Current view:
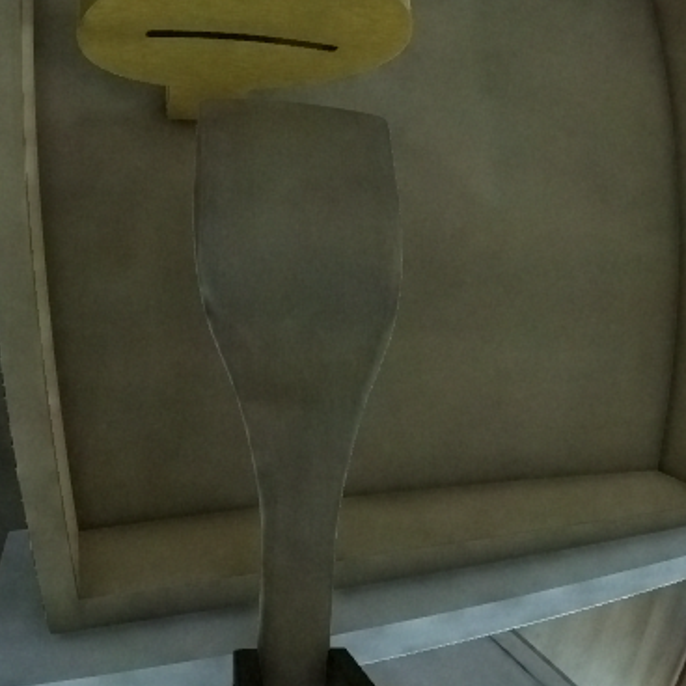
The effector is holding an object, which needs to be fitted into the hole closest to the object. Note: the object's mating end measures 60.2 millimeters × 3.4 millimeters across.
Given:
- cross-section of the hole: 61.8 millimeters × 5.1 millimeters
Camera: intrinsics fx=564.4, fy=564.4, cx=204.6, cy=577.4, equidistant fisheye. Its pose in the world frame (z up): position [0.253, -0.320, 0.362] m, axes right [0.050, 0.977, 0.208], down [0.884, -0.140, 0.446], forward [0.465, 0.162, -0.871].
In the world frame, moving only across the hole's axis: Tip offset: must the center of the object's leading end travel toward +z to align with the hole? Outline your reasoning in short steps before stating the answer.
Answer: Move to the right ≈ -13.7 mm, along [0.00, 0.94, 0.34]
Move further from the camera ≈ -2.0 mm, along [0.00, 0.34, -0.94]
z: -13.7 × 0.34 + -2.0 × -0.94 = -2.8 mm
Final answer: no
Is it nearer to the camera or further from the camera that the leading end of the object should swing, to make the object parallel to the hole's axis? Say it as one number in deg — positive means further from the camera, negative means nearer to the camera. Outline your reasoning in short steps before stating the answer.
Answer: If it were straight, the object would be seen about 70° from end-on
It's seen about 54° from end-on
Its tail end leans 70 - 54 = 16° nearer to the camera, so its leading end points further from the camera
Final answer: -16
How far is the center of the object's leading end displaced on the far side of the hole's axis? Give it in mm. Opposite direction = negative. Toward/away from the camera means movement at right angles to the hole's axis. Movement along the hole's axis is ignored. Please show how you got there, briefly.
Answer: Leading end at [295, 103], hole at [245, 37]
Gap along the axis ≈ 24.8 mm
Pushed straight in, it lands at [290, 38]
Its miss has a component of 2.5 px further from the camera
Scale that way ≈ 1.25 px/mm
Offset = 2.5 / 1.25 = 2.0 mm
Final answer: 2.0
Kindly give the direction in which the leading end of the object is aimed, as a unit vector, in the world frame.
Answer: [-0.96, 0.11, -0.24]
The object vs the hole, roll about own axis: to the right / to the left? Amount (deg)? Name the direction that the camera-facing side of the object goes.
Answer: left, 10°
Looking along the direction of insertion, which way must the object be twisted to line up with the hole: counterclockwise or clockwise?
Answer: clockwise
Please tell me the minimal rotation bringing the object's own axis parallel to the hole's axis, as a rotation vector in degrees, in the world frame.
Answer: [0, 14, 6]
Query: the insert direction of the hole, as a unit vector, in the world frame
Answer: [-1.00, 0.00, 0.00]
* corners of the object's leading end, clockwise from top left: [206, 94], [380, 112], [378, 117], [206, 99]
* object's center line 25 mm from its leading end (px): [298, 166]
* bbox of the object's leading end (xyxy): [206, 94, 380, 117]
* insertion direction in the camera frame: [-0.05, -0.88, -0.46]
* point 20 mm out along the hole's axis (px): [249, 89]
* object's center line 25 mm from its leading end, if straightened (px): [299, 173]
